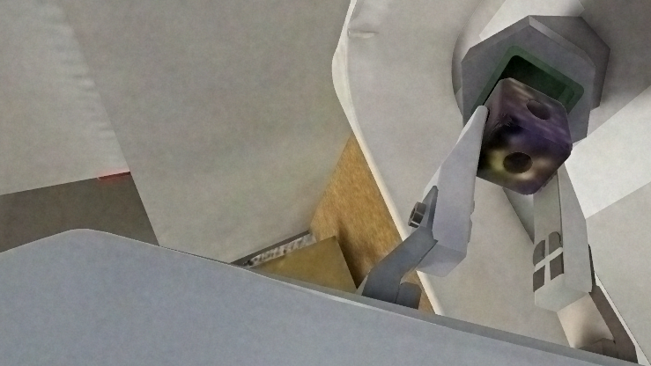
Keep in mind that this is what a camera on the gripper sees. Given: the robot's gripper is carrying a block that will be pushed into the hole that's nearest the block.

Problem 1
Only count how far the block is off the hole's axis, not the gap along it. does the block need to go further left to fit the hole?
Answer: no
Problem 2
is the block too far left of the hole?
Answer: yes
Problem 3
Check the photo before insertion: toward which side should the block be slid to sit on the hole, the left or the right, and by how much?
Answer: The right, 4.3 mm
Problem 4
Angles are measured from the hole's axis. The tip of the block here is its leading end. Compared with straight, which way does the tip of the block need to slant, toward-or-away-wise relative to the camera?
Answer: Away from the camera
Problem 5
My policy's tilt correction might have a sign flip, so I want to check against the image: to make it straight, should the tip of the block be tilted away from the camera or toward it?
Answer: The tip should be tilted away from the camera.
